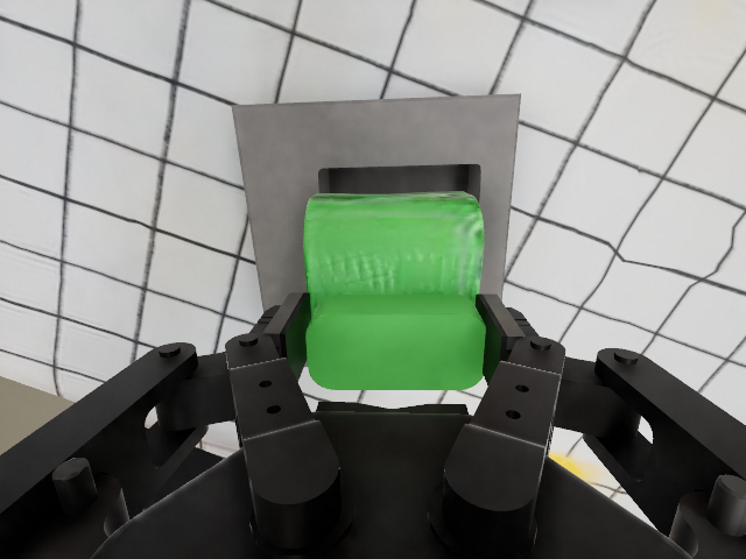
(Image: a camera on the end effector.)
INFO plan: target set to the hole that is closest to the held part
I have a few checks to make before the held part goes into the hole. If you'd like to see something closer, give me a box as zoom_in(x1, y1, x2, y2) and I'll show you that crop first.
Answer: zoom_in(210, 120, 530, 440)
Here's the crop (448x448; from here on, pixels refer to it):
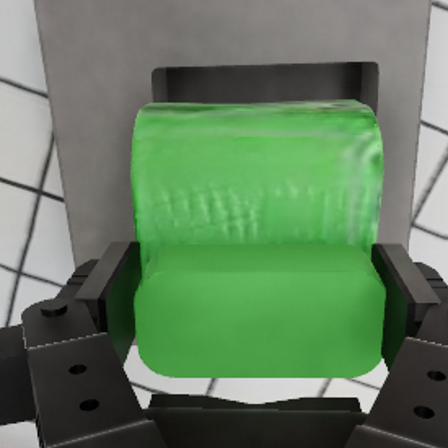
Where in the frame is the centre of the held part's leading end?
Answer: (251, 202)
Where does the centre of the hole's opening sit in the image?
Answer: (264, 173)
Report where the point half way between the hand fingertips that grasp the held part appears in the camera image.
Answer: (254, 279)
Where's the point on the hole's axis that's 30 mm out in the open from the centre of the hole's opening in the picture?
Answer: (265, 207)
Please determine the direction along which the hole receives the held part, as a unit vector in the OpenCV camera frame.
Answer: [0.05, -0.39, 0.92]
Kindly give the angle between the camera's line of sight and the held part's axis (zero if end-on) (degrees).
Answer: 15
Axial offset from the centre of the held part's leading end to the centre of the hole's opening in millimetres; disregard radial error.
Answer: 4.6 mm
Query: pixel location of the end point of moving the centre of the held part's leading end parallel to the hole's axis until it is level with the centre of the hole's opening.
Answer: (252, 197)
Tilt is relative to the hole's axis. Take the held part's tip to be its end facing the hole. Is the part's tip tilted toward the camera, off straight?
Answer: No.
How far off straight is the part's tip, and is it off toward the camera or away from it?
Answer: 5°, away from the camera
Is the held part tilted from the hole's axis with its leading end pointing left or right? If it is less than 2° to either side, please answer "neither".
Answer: neither
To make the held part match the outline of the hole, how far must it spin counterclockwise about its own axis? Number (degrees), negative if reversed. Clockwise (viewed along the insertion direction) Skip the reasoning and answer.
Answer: 1
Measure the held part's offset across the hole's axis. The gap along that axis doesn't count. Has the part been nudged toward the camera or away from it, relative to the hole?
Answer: Away from it
